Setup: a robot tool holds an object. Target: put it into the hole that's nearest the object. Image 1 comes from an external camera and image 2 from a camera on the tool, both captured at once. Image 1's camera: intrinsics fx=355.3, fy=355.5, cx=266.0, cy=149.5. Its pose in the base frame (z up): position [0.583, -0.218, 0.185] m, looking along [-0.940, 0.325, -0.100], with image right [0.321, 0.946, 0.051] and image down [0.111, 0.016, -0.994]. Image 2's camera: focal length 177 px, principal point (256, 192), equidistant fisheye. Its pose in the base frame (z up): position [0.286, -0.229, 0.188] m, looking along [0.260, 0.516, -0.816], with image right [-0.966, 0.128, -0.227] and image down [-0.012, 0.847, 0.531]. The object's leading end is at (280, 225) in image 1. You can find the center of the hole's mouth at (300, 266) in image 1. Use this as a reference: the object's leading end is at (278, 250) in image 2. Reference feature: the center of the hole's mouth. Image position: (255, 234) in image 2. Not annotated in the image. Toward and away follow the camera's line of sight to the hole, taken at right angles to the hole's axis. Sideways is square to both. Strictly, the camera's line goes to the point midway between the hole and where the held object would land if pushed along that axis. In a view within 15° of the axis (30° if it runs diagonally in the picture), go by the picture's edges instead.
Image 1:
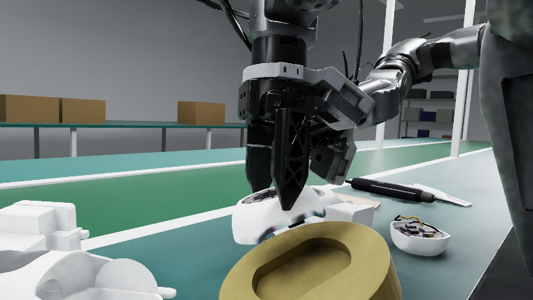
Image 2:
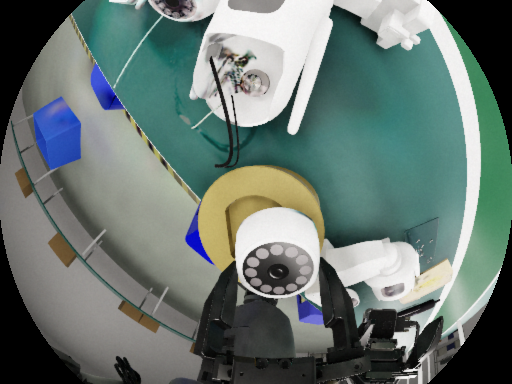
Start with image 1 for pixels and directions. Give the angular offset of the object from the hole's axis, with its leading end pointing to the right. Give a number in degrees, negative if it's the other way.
-4
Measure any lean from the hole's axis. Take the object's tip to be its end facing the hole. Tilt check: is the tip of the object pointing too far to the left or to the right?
left
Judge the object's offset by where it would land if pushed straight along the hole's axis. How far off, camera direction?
27.6 mm too far from the camera.
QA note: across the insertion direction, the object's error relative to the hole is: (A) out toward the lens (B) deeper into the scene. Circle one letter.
B
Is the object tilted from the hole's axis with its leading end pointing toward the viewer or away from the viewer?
toward
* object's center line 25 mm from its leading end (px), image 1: (272, 198)
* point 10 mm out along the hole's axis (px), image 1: (296, 256)
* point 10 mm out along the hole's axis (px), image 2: (252, 238)
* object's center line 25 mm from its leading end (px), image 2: (278, 268)
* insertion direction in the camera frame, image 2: [0.26, -0.14, 0.96]
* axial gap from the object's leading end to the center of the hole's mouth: 27.1 mm
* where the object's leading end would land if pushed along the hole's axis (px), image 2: (281, 239)
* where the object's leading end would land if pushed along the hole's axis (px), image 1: (290, 252)
